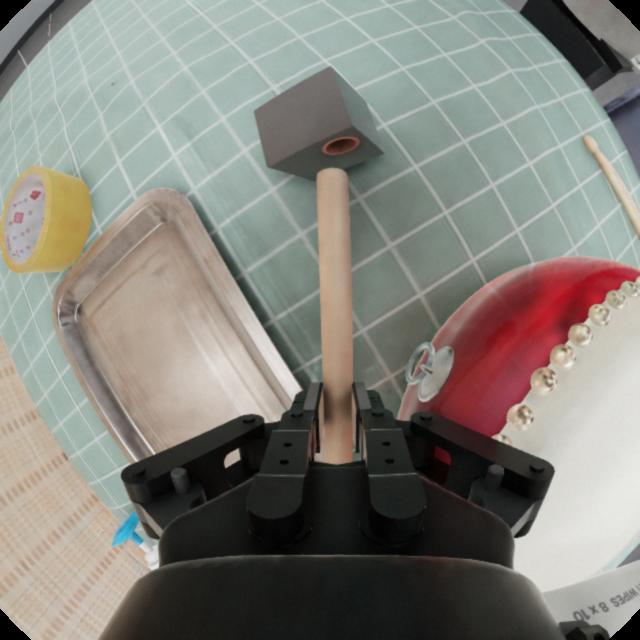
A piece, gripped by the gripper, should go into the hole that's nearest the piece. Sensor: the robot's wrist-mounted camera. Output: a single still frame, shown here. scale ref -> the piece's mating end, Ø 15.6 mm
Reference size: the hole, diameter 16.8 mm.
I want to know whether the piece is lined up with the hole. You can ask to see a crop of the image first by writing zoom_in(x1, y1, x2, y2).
zoom_in(250, 100, 410, 260)
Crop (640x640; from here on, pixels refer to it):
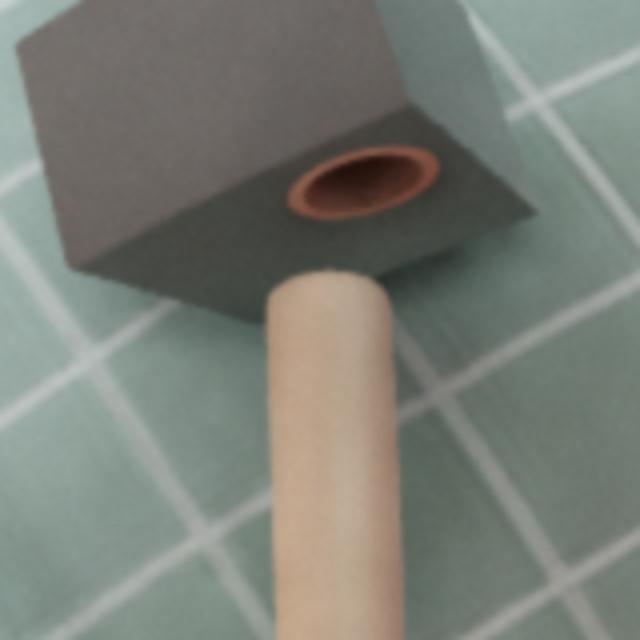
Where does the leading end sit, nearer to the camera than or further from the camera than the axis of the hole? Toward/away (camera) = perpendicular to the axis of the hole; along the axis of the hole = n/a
Nearer
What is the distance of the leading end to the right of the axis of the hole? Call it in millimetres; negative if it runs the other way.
-8.4
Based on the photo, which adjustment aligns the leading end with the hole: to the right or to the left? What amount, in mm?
Right, 8.4 mm
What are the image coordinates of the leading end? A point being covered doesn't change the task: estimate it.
(327, 285)
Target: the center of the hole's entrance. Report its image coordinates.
(363, 184)
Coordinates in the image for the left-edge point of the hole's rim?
(303, 200)
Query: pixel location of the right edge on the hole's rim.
(424, 169)
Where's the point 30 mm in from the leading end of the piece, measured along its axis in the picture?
(336, 511)
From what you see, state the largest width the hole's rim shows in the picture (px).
124 px
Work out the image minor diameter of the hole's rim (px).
50 px
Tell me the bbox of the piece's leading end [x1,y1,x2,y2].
[270, 265, 384, 304]
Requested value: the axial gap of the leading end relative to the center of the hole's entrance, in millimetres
15.6 mm
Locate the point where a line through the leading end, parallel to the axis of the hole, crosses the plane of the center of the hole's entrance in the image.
(296, 182)
